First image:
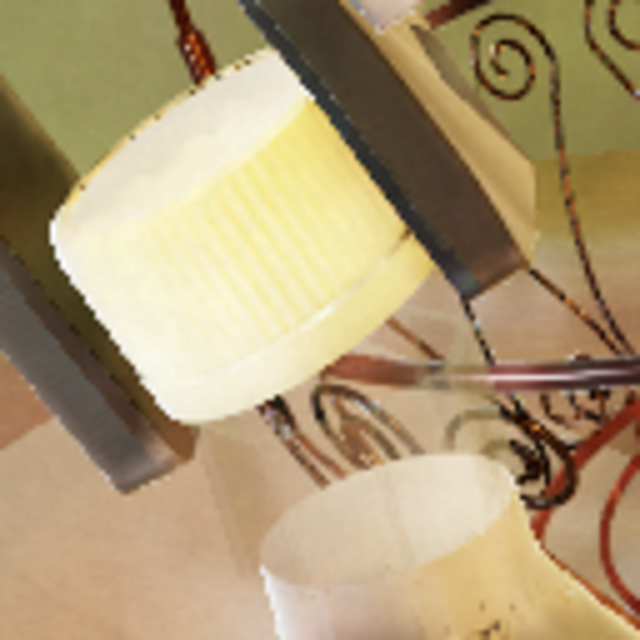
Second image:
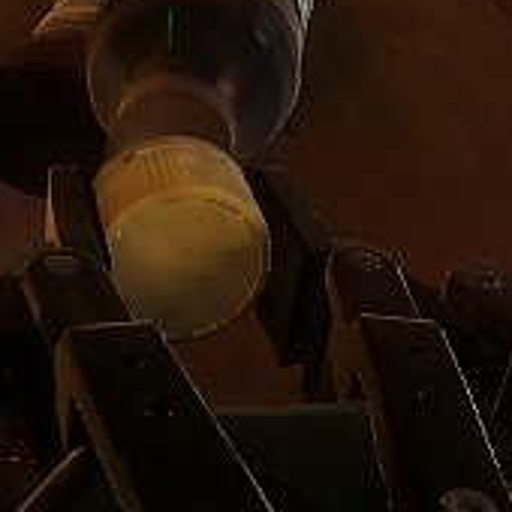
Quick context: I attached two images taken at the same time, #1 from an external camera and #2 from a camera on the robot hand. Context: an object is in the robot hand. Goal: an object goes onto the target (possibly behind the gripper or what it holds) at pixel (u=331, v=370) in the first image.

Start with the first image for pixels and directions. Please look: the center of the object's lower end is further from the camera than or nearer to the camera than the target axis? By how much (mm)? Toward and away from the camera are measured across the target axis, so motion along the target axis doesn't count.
3.5 mm further
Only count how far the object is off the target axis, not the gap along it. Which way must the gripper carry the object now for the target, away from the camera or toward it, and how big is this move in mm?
Toward the camera, 3.5 mm.
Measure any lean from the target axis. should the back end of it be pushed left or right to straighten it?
right
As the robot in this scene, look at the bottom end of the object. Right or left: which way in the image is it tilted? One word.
right
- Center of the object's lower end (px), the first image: (308, 304)
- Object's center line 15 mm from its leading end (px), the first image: (220, 179)
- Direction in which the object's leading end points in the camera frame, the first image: [0.52, 0.81, 0.28]
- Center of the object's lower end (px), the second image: (166, 216)
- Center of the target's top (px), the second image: (167, 185)
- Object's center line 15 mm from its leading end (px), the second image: (179, 256)
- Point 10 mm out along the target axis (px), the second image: (160, 211)
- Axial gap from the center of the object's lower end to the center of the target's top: 5.7 mm
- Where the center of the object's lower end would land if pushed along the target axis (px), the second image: (170, 201)
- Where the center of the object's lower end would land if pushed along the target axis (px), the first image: (326, 358)
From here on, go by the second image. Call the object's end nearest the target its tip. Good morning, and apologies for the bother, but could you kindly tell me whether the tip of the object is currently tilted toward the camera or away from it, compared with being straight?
Away
